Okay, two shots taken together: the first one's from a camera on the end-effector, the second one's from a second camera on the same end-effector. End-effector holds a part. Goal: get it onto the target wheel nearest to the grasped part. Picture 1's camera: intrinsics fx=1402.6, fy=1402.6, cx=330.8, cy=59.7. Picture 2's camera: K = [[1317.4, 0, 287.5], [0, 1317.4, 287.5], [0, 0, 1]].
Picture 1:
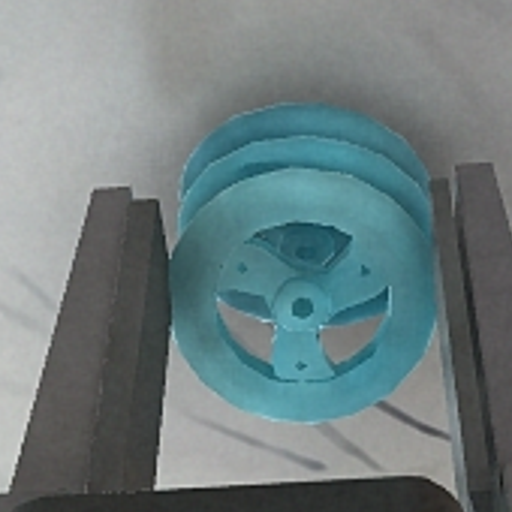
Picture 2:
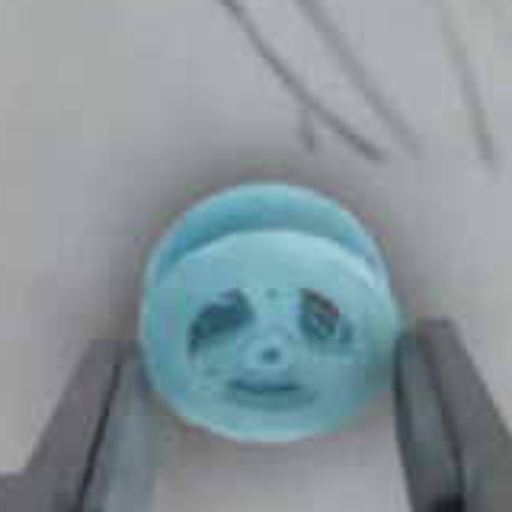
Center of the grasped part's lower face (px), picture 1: (303, 287)
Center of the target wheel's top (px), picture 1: (306, 252)
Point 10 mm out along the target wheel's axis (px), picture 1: (301, 320)
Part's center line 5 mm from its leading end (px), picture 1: (302, 308)
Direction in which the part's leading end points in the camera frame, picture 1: [0.00, -0.29, 0.96]
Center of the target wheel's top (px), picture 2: (266, 311)
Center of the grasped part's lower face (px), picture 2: (269, 327)
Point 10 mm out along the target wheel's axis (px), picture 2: (271, 333)
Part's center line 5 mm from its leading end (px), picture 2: (270, 355)
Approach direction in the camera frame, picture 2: [-0.07, -0.24, 0.97]
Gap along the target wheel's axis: 5.7 mm
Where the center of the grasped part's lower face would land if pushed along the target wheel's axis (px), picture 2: (267, 315)
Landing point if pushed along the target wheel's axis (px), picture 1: (305, 250)
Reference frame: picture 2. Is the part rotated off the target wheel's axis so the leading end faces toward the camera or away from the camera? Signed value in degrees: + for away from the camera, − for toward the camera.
-23.3
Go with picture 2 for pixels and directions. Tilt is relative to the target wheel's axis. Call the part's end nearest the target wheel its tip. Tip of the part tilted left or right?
Right
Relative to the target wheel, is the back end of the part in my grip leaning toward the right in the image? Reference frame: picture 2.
No
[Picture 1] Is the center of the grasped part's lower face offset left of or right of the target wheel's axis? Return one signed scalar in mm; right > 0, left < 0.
-0.1
